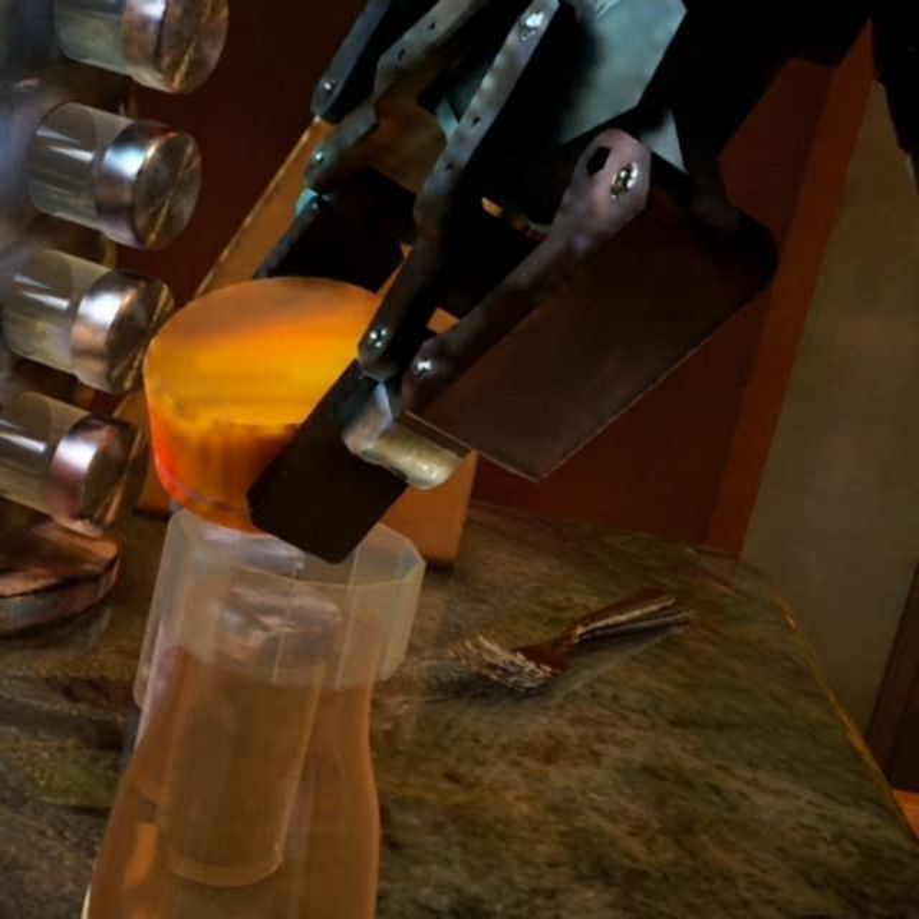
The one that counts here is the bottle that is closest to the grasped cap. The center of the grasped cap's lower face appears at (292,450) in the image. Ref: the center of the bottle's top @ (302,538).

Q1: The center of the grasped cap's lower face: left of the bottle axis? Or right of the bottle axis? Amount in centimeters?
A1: Left, 0.5 cm

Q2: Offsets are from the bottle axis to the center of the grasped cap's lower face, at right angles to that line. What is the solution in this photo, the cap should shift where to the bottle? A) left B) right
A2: B
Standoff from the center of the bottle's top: 1.3 cm

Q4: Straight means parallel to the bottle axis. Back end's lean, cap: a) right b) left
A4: b

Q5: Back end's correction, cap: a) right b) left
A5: a

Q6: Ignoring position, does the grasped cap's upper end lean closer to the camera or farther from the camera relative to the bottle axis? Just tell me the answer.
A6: Closer

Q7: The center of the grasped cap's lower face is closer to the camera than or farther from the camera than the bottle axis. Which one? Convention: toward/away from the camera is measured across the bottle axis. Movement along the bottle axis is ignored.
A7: Farther
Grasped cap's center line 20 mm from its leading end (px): (282,364)
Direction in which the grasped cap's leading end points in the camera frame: [0.03, 0.81, 0.59]
